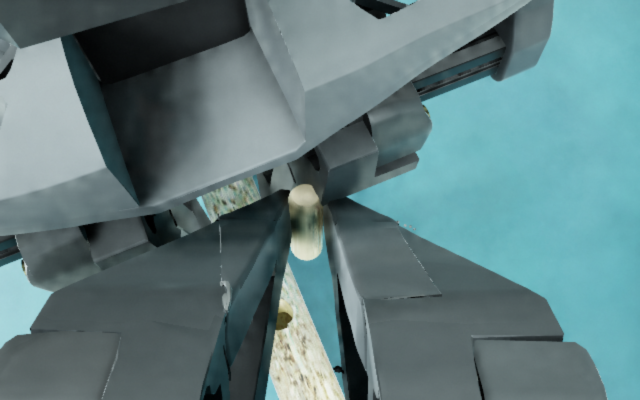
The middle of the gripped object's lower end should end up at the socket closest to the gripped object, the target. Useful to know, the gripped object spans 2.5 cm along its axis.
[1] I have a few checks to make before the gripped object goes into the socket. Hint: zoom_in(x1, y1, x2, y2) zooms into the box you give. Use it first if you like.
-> zoom_in(210, 160, 400, 350)
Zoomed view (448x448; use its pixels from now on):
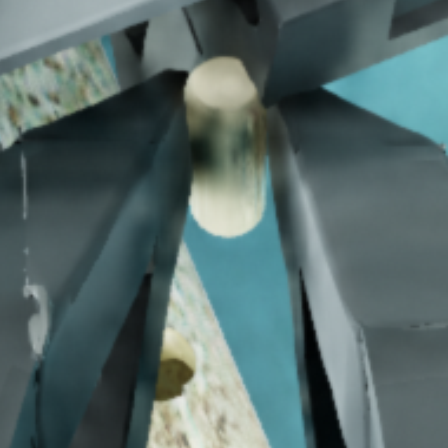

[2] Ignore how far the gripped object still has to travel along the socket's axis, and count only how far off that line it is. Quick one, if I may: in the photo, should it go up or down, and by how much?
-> Down, 13 mm

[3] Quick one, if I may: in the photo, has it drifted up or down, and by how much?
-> Up, 13 mm

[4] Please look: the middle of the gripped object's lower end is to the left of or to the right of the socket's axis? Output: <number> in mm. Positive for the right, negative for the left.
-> 8

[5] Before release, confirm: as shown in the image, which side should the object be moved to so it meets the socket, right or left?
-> Left

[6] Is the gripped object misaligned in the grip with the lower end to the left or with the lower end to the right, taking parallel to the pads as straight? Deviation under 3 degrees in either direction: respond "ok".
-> ok

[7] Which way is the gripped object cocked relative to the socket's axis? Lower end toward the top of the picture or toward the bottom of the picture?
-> Down

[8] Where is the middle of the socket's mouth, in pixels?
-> [161, 364]

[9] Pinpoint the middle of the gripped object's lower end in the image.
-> [227, 212]

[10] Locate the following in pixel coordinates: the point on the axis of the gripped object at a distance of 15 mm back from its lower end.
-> [226, 136]

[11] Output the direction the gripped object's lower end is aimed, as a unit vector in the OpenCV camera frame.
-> [-0.01, 0.57, 0.82]

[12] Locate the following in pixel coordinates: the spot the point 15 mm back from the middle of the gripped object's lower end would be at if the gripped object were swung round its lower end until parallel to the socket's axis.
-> [223, 170]

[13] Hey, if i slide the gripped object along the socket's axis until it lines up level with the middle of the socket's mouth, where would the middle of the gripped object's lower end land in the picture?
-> [231, 250]

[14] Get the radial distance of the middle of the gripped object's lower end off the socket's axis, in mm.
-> 15 mm
